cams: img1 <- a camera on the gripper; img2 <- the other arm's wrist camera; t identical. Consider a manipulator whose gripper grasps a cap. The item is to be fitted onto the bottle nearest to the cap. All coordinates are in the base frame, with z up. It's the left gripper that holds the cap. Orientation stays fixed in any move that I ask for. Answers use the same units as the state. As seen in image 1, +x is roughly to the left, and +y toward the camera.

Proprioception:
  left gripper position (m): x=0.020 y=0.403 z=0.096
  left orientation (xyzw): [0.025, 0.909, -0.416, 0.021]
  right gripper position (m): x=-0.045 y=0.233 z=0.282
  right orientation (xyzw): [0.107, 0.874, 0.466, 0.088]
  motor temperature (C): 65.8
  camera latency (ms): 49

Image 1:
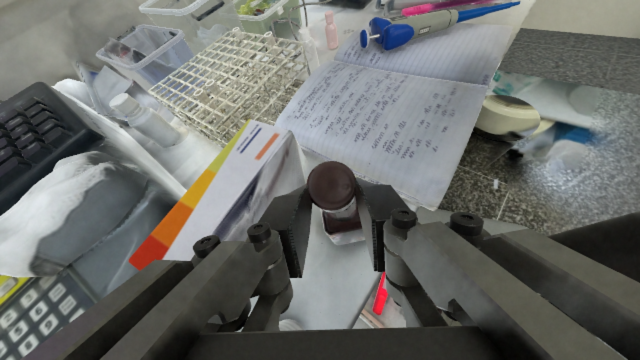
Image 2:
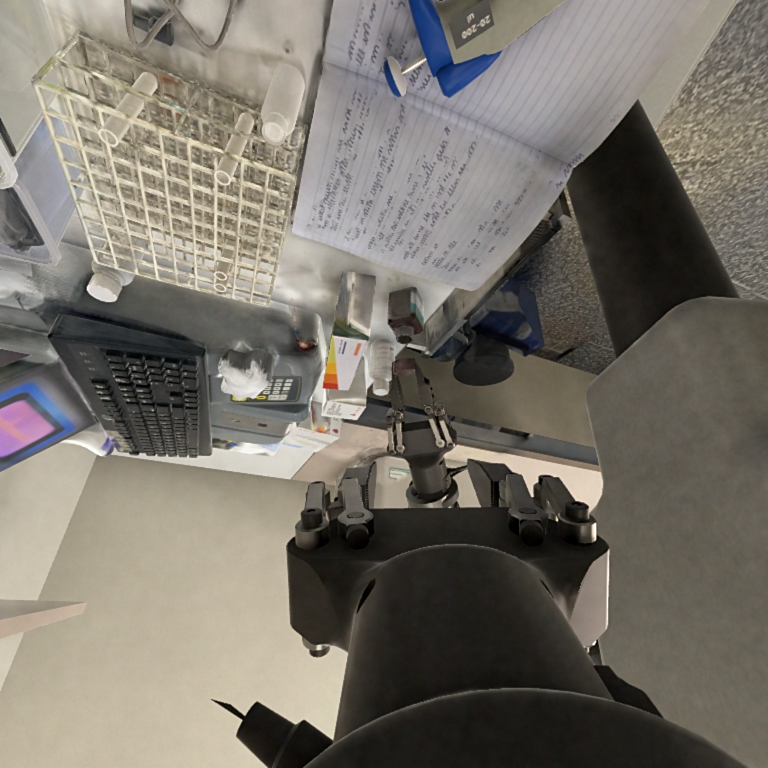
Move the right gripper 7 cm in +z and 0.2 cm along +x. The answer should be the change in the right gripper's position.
x=0.002 y=0.000 z=0.070
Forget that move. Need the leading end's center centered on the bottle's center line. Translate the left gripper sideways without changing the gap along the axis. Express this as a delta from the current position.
x=-0.002 y=-0.006 z=0.000
